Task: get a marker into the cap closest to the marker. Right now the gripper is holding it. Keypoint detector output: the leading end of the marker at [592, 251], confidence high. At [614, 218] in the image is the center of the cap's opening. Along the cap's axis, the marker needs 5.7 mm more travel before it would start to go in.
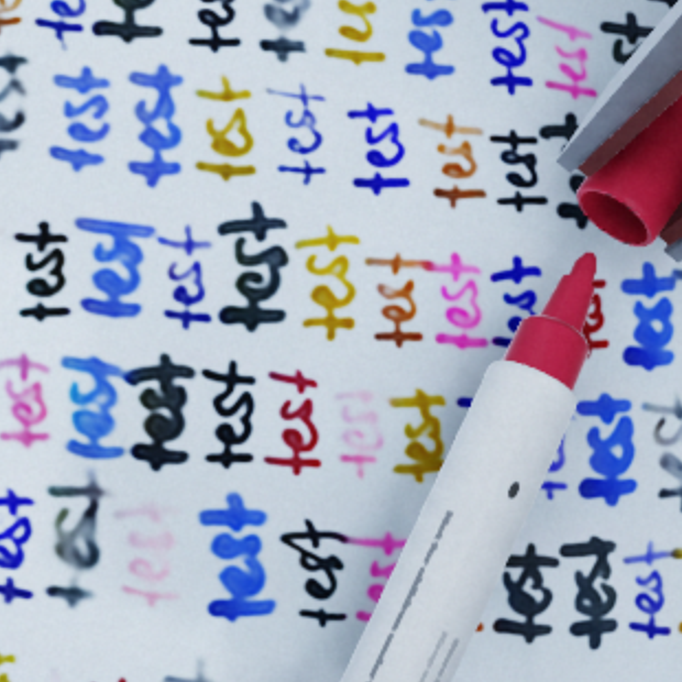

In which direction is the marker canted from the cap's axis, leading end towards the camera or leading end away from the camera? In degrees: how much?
Away, 1°

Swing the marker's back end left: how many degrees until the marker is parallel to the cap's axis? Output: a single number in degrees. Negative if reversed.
10

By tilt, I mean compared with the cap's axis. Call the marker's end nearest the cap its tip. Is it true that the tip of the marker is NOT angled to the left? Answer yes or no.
no

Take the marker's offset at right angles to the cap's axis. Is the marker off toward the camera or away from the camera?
away from the camera
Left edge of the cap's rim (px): [581, 195]
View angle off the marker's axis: 67°
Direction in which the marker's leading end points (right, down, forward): [0.43, -0.88, 0.22]
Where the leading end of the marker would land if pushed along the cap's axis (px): [608, 227]
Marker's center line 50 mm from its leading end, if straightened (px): [432, 476]
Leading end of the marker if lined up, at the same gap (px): [597, 242]
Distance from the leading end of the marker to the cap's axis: 5 mm
